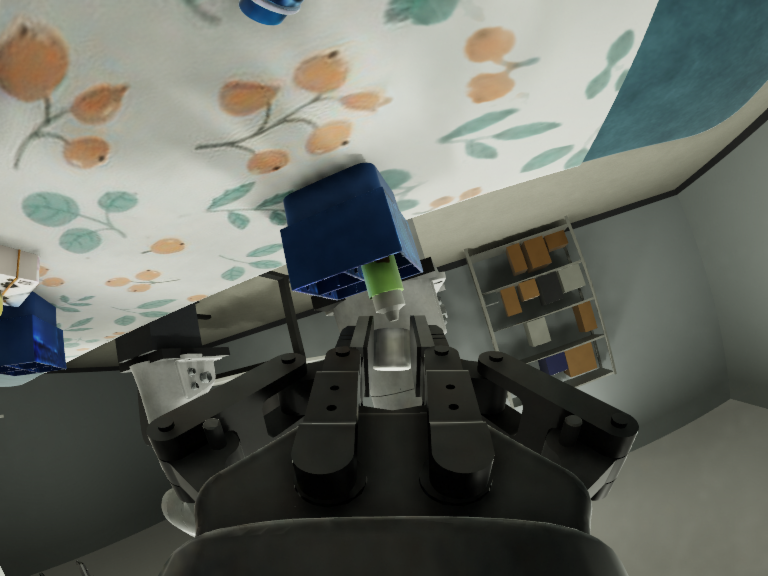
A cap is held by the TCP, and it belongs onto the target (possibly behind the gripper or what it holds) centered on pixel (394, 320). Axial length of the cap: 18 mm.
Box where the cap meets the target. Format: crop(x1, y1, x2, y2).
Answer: crop(340, 300, 440, 400)
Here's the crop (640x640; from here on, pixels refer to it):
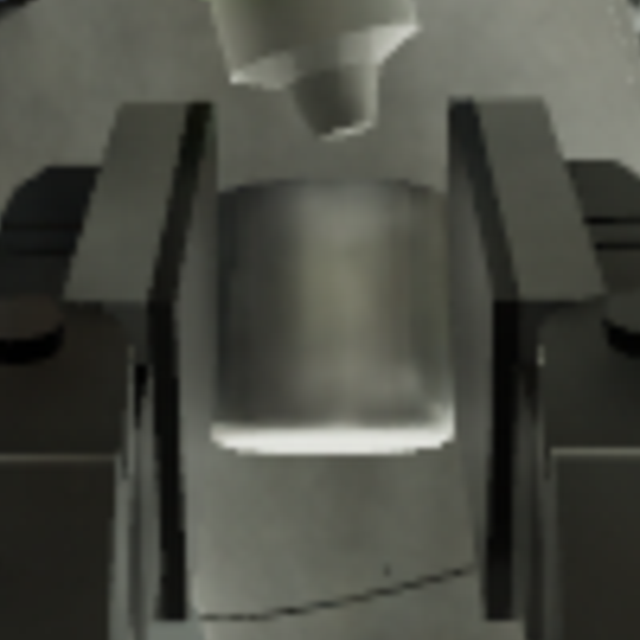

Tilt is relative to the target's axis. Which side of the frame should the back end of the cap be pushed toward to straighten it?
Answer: Right

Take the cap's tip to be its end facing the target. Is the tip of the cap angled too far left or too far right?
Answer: Too far right

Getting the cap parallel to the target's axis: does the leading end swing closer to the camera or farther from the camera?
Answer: Closer

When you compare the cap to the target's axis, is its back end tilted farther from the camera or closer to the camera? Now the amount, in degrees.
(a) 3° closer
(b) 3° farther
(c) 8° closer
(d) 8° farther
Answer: c

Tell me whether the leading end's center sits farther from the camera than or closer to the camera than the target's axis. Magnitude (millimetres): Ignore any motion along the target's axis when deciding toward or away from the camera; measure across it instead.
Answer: Hard to tell from this view: probably between 9.0 mm closer and 15.0 mm farther. A closer look or another angle would help.
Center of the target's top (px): [346, 132]
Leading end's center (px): [331, 200]
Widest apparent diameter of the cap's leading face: 238 px
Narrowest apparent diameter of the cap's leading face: 47 px
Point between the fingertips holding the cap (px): [333, 261]
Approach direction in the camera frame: [-0.27, -0.95, 0.19]
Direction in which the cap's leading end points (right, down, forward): [0.00, -0.95, 0.32]
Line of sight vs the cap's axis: 79°
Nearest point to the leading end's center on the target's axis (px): [363, 195]
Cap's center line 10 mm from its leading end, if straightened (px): [366, 328]
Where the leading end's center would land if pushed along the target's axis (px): [312, 135]
